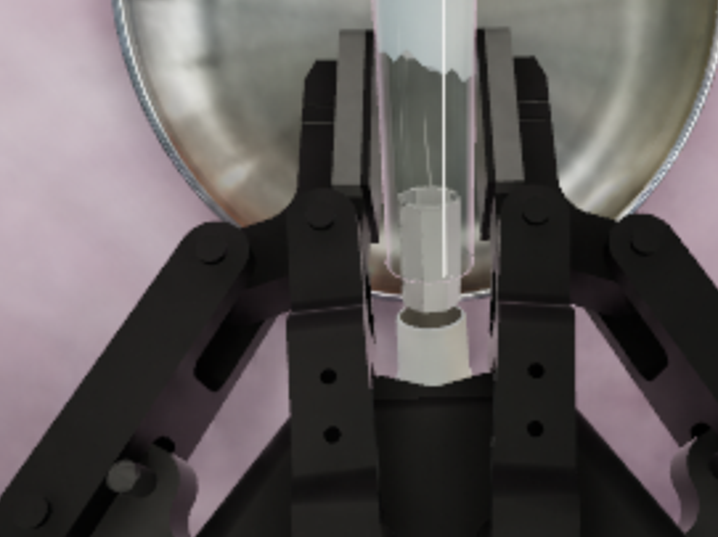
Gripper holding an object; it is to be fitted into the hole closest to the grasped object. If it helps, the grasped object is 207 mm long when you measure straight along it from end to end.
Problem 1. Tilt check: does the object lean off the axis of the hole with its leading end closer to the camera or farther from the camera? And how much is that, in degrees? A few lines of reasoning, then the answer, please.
If it were straight, the object would be seen about 66° from end-on
It's seen about 61° from end-on
Its back end leans 66 - 61 = 5° closer to the camera, so its leading end points farther from the camera
=> Farther, 5°
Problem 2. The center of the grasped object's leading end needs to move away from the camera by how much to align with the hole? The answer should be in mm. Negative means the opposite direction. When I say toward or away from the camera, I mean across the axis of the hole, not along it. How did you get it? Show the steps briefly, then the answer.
Leading end at [430, 298], hole at [431, 314]
Gap along the axis ≈ 7.7 mm
Pushed straight in, it lands at [432, 326]
Its miss has a component of 11.5 px closer to the camera
Scale that way ≈ 1.7 px/mm
Offset = 11.5 / 1.7 = 6.8 mm
=> +6.8
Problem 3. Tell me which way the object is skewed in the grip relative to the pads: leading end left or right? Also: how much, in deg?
0°
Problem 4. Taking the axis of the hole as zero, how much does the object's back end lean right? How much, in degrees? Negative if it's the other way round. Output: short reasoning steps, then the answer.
Leading end at [430, 298]
50 mm back along its center line: [426, 87]
If it were straight, that would be at [419, 83]
The difference has a component of 6.6 px right
At about 4.77 px/mm, that's 6.6 / 4.77 = 1.4 mm
Its back end leans asin(1.4 / 50) = 2° that way, so its leading end points left
=> +2
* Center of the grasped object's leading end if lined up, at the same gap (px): [429, 287]
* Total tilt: 6°
